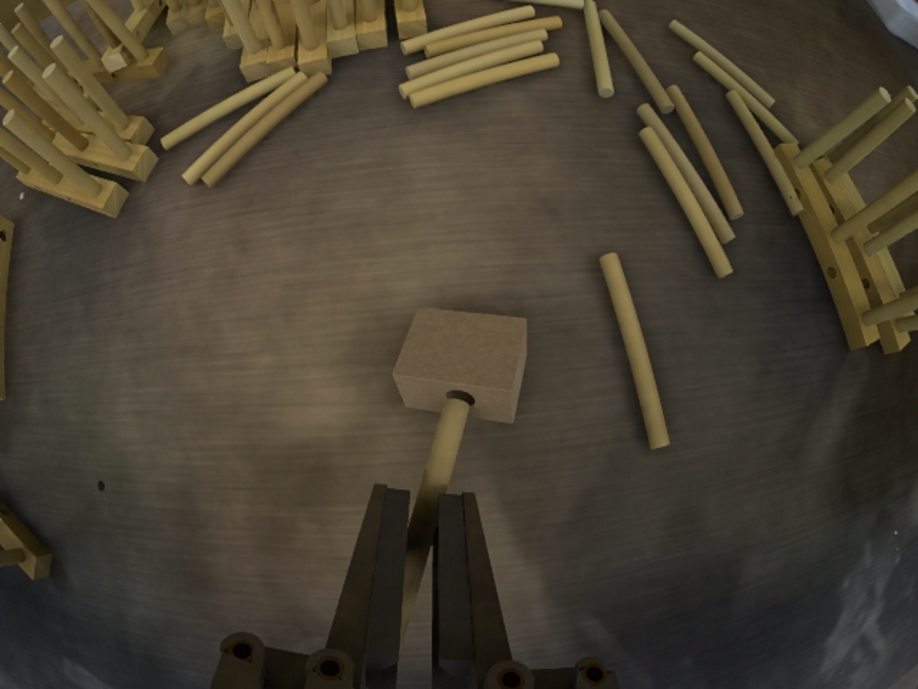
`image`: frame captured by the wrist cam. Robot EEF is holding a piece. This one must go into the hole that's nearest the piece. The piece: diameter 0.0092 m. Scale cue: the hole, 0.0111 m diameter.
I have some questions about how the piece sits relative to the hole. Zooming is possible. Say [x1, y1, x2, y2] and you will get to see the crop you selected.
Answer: [380, 370, 530, 520]
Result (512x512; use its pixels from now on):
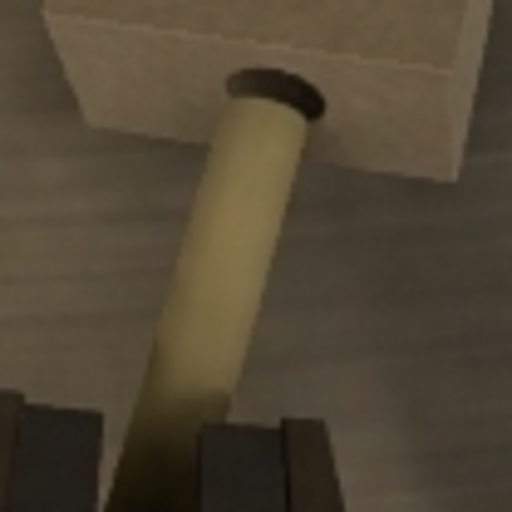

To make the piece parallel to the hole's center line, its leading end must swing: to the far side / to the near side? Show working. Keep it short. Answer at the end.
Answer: Leading end at (266, 112)
30 mm back along its center line: (191, 375)
If it were straight, that would be at (194, 365)
The difference has a component of 13.1 px to the far side
At about 3.19 px/mm, that's 13.1 / 3.19 = 4.1 mm
Its tail end leans asin(4.1 / 30) = 8° that way, so its leading end points to the near side
Answer: far side

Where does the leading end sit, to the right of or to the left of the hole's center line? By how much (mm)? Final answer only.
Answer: left, 0.5 mm
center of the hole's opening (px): (276, 96)
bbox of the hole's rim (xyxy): [225, 66, 326, 124]
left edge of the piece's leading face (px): (225, 100)
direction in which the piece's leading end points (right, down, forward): [0.25, -0.84, 0.47]
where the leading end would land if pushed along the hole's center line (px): (268, 106)
